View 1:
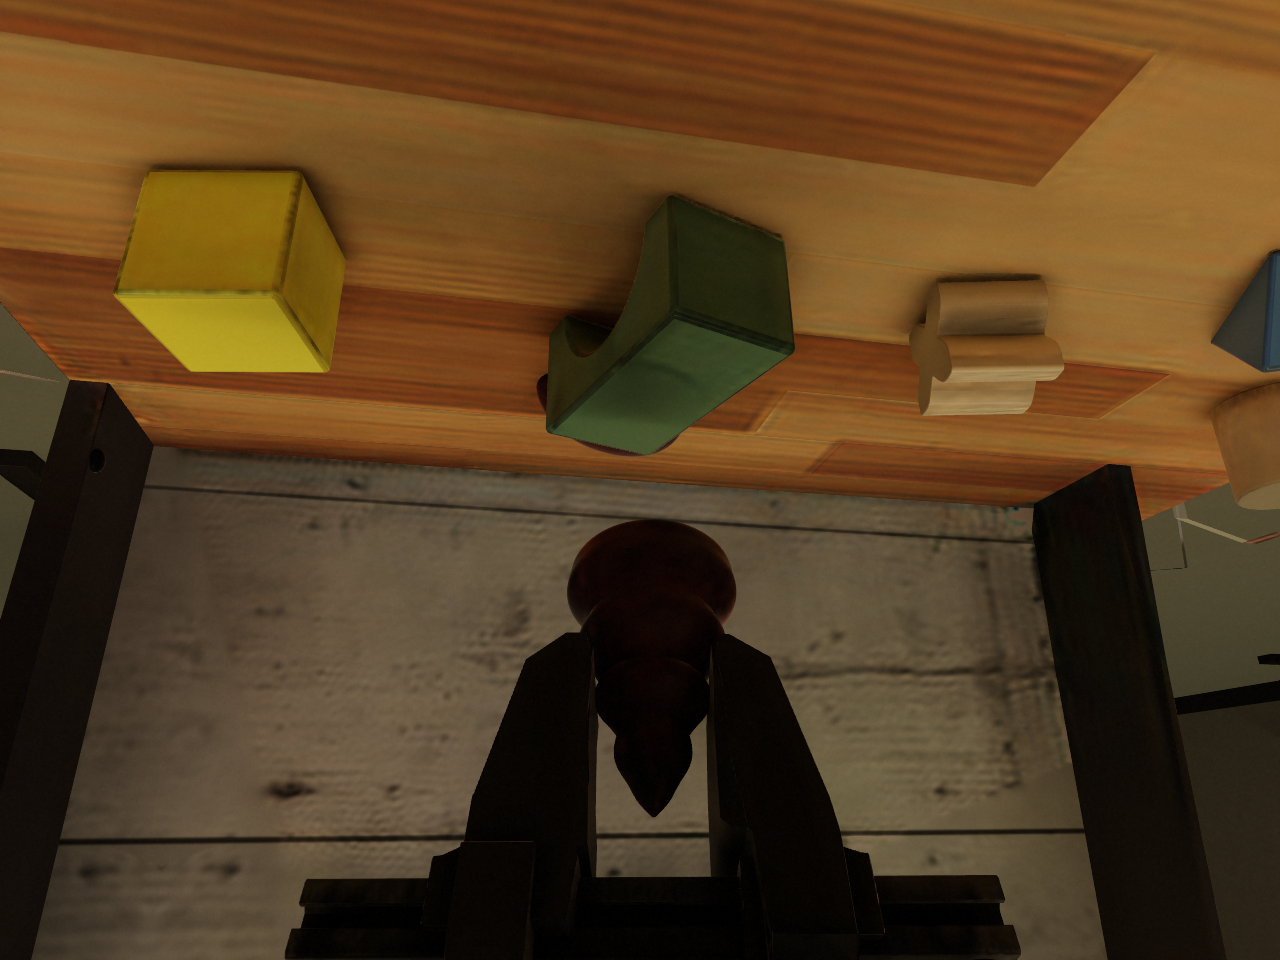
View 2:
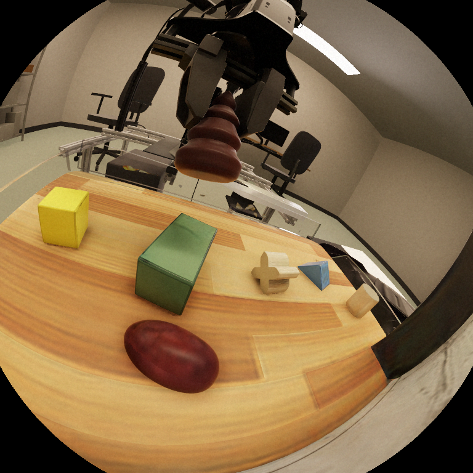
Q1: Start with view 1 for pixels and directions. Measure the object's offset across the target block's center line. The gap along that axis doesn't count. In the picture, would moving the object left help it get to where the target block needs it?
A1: No

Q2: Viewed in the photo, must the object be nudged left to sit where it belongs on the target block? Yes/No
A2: No

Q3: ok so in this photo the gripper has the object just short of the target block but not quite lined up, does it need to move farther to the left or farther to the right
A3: farther to the right

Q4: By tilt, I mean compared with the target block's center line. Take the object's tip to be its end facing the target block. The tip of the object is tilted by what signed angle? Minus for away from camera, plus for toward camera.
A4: -25°

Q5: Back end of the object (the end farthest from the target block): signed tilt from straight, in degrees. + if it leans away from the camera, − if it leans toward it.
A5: -25°

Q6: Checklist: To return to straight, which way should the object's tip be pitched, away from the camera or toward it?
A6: The tip should be pitched 25° toward the camera.
